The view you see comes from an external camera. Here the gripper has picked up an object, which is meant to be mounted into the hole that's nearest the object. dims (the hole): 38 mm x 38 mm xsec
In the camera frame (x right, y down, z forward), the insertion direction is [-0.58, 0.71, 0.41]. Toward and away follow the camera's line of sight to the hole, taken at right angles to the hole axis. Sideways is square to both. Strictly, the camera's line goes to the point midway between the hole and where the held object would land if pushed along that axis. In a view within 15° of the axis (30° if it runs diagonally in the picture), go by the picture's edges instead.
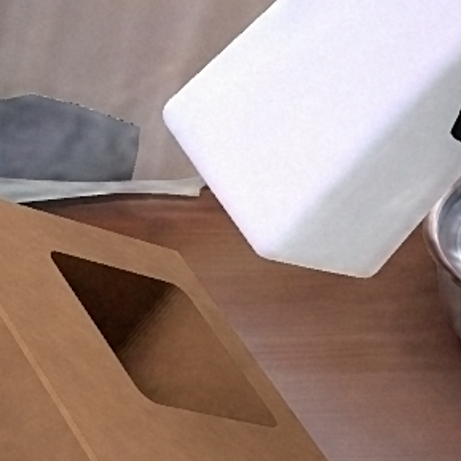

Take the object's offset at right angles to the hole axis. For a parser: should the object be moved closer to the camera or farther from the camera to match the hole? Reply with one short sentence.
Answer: It should be moved closer to the camera.
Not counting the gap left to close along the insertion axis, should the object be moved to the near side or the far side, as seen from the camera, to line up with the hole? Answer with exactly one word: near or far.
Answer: near
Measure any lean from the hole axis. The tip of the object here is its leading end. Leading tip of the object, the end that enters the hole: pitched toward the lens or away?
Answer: Away
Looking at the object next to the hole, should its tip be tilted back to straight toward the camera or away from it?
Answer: Its tip should be tilted back toward the camera.
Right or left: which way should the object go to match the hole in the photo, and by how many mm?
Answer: Right, 3 mm
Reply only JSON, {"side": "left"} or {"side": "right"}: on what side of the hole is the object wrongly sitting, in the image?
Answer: {"side": "left"}
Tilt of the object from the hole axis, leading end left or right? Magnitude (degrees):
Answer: Left, 3°
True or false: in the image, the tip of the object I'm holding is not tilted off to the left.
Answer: False
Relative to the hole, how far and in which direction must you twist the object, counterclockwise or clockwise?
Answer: Twist it 6° clockwise.
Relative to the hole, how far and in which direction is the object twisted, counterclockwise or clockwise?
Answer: It's twisted 6° counterclockwise.
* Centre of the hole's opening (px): (164, 339)
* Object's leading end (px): (261, 201)
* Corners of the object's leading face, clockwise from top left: (151, 114), (264, 146), (367, 285), (257, 262)
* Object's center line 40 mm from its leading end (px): (422, 33)
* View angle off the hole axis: 68°
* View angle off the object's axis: 71°
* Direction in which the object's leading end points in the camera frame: [-0.61, 0.66, 0.44]
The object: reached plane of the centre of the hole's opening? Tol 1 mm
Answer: No
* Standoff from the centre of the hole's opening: 29 mm
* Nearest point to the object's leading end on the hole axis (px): (268, 220)
